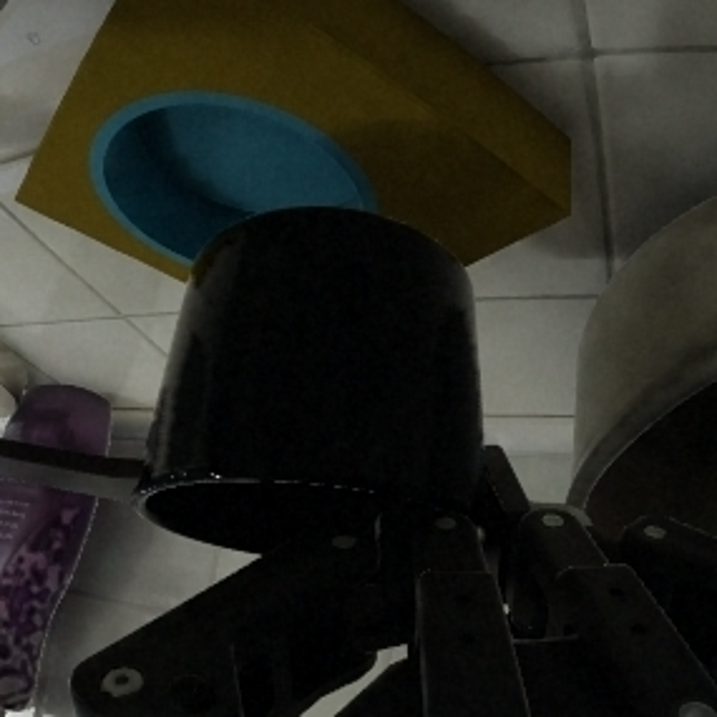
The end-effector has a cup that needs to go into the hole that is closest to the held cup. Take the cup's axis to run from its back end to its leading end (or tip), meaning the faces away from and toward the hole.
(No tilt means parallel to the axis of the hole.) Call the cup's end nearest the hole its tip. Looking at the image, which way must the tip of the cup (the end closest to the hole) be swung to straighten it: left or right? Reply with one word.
right

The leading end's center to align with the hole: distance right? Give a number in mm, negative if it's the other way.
-32.2

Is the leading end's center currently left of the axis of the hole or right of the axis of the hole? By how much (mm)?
right, 32.2 mm

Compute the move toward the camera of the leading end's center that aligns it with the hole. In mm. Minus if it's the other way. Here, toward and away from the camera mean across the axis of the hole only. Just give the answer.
-11.3

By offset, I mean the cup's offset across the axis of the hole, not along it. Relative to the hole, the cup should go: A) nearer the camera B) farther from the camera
B

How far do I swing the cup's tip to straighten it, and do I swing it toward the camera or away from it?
2°, toward the camera

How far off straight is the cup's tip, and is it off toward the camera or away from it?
2°, away from the camera
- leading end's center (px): [333, 287]
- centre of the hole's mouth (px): [230, 202]
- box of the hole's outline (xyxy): [103, 104, 363, 276]
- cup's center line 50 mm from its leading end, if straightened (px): [292, 478]
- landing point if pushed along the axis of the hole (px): [350, 209]
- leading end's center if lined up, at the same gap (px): [205, 277]
